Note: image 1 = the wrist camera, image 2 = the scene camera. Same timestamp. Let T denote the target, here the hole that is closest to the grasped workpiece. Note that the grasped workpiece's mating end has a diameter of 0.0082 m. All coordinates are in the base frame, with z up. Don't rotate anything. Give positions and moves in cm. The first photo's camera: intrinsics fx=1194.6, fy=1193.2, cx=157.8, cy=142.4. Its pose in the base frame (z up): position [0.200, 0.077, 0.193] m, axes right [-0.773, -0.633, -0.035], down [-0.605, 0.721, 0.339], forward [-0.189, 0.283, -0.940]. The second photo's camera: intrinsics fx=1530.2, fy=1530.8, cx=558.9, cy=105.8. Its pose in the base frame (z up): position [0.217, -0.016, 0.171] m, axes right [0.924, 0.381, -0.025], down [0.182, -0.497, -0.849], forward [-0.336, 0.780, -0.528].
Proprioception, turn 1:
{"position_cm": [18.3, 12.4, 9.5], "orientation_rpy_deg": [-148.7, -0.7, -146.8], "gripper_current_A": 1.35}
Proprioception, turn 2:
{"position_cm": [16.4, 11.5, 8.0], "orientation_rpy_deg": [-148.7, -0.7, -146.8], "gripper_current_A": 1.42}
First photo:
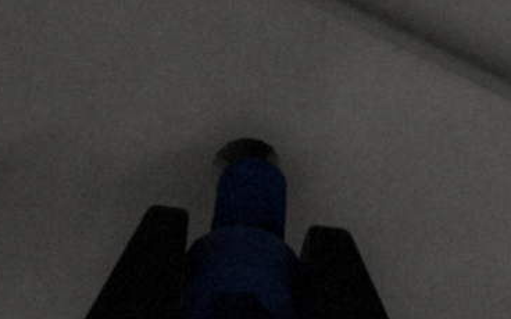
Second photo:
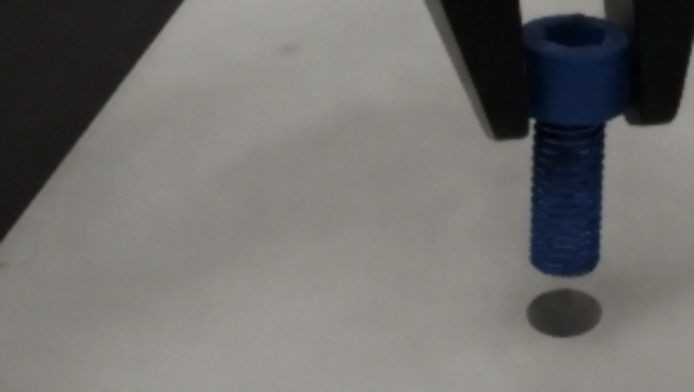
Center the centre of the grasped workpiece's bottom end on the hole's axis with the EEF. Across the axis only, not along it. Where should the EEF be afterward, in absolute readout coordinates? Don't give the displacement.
[16.3, 11.7, 8.0]

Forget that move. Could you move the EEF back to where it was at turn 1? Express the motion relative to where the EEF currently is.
[1.9, 0.9, 1.5]

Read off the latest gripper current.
1.42 A
